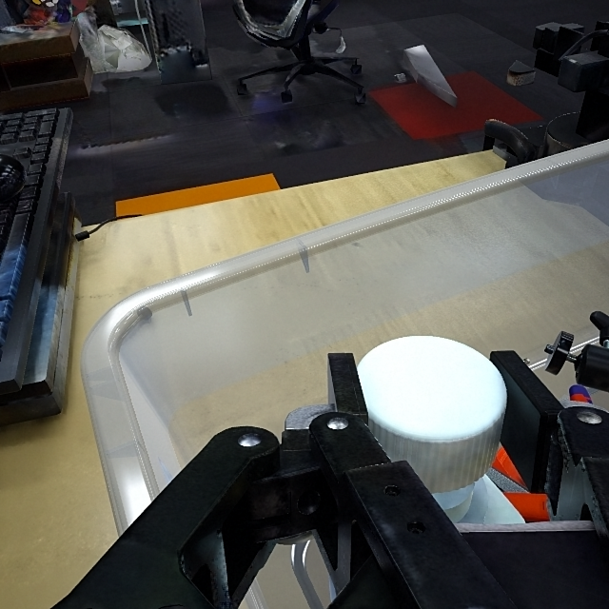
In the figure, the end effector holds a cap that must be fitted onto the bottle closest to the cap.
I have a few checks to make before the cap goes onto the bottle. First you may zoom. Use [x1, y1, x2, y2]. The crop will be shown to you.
[330, 310, 550, 530]
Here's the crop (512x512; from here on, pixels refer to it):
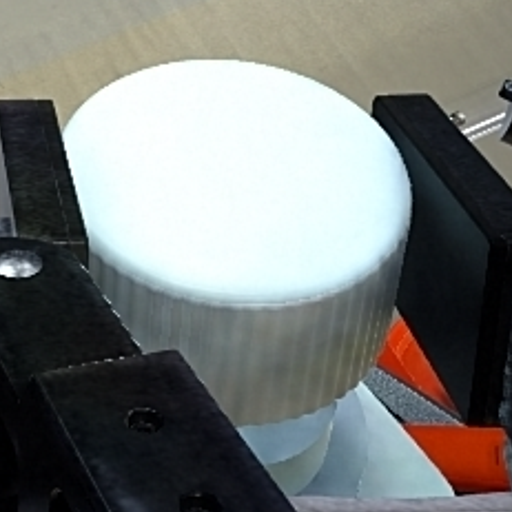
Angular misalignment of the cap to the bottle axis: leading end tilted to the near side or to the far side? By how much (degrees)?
4° to the near side
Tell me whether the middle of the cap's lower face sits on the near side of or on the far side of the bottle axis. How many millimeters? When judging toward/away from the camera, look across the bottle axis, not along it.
4.2 mm to the near side
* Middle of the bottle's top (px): (231, 371)
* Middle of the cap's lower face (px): (217, 287)
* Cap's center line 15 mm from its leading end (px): (225, 199)
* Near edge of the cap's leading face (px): (197, 425)
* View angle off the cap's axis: 42°
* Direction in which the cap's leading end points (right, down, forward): [0.05, 0.81, 0.59]
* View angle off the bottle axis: 35°
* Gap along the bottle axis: 22.8 mm
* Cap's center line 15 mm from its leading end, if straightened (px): (226, 206)
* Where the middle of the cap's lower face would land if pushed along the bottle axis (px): (204, 393)
